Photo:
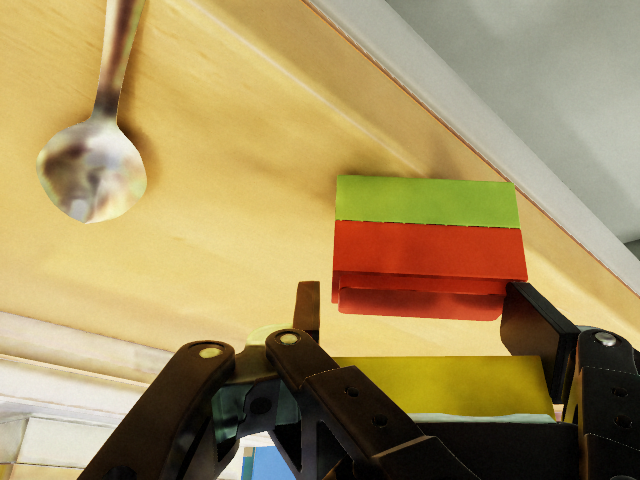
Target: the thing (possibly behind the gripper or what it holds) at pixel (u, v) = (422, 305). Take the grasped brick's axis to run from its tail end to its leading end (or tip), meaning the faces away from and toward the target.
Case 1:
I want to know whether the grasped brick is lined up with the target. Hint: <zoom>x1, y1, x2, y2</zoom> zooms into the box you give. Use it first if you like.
<zoom>210, 120, 570, 480</zoom>
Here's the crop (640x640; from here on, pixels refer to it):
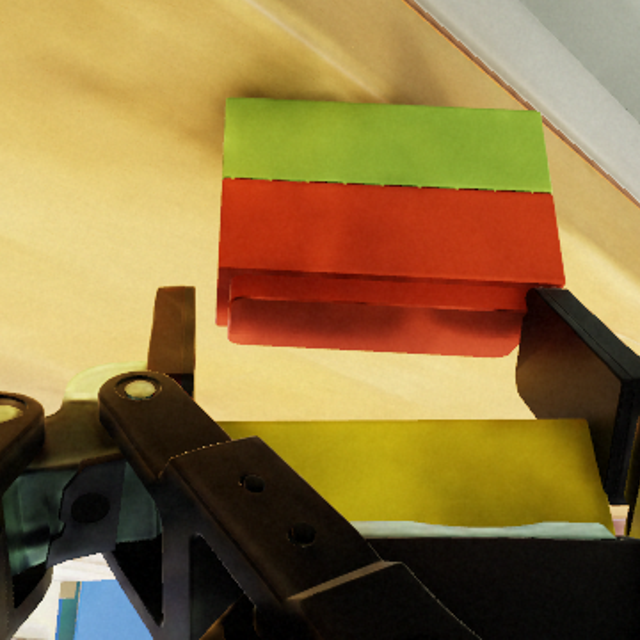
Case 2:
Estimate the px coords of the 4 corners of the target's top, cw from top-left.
(229, 296), (552, 313), (506, 360), (225, 344)
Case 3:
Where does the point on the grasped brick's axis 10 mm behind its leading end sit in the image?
(375, 504)
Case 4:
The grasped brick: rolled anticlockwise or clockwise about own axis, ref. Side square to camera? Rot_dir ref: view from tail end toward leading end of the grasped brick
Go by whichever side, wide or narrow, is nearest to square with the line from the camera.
clockwise
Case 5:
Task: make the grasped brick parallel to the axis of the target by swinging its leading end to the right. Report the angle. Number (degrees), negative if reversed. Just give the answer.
+4
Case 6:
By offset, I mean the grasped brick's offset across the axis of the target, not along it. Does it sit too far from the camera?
No.
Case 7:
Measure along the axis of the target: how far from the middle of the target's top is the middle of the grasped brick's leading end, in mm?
25.2 mm
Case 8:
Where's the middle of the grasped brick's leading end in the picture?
(369, 444)
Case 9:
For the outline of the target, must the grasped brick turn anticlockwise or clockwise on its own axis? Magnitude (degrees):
1° anticlockwise
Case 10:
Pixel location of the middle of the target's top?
(377, 330)
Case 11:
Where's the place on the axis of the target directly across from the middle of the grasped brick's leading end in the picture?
(382, 460)
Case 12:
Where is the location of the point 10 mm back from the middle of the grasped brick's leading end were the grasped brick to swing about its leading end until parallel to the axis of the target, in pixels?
(371, 504)
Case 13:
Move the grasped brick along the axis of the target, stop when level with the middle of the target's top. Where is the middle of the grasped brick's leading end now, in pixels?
(364, 307)
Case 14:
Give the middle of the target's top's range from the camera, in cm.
17.8 cm
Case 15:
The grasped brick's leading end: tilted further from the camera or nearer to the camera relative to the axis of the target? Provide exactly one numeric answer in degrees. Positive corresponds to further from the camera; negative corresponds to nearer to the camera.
0
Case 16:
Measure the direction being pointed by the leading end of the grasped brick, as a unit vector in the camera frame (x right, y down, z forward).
[-0.01, -0.88, 0.48]
